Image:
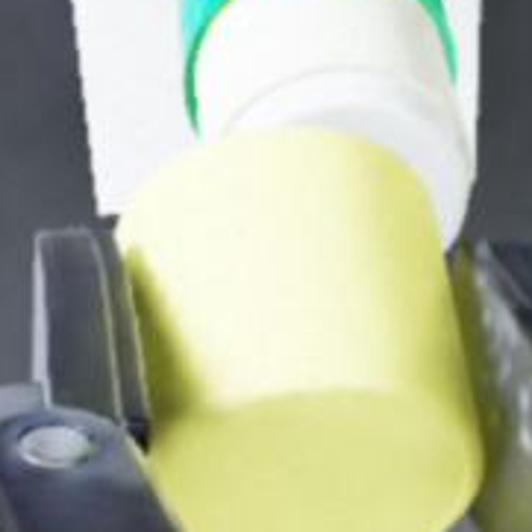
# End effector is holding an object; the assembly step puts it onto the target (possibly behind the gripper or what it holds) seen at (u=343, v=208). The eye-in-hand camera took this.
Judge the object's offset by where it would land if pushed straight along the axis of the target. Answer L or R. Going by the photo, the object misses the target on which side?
L
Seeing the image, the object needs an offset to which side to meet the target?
The right
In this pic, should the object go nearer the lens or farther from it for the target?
Farther
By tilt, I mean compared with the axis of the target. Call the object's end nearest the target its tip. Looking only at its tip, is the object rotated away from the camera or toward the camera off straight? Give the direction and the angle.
Toward the camera, 12°
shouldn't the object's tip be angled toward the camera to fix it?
no
